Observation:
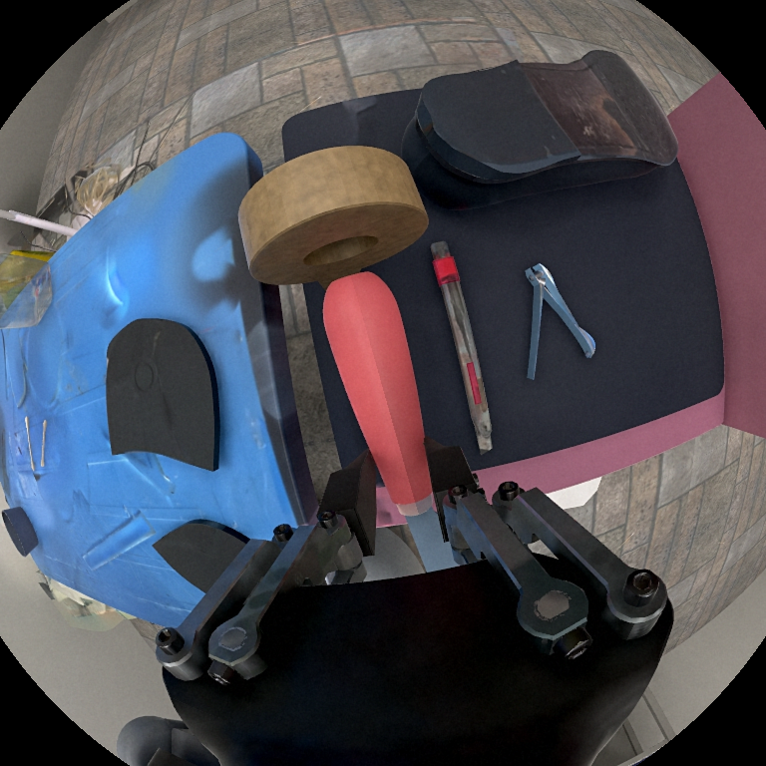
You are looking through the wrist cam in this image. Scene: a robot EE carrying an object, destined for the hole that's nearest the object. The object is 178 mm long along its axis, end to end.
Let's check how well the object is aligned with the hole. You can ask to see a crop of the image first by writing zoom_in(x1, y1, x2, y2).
zoom_in(170, 130, 530, 490)
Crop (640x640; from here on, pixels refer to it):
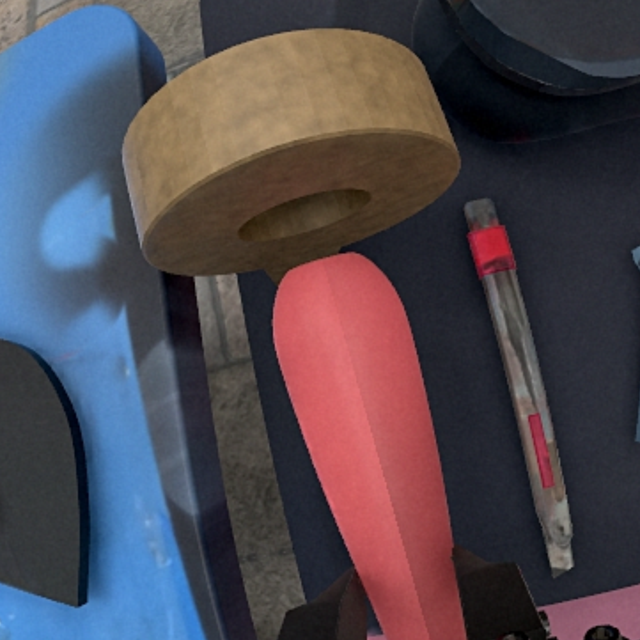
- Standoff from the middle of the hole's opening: 10 mm
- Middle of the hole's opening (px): (304, 215)
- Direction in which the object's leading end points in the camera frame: [-0.29, -0.94, -0.18]

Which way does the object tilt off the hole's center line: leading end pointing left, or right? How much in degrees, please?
0°

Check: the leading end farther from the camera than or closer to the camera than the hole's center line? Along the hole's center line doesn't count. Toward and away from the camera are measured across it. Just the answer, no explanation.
Farther

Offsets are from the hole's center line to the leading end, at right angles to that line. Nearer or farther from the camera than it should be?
farther
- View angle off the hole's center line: 70°

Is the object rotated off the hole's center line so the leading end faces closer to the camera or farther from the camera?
Closer

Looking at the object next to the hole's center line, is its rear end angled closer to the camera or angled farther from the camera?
Farther
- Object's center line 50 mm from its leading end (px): (382, 465)
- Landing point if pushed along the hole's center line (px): (307, 221)
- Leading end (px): (320, 261)
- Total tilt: 5°
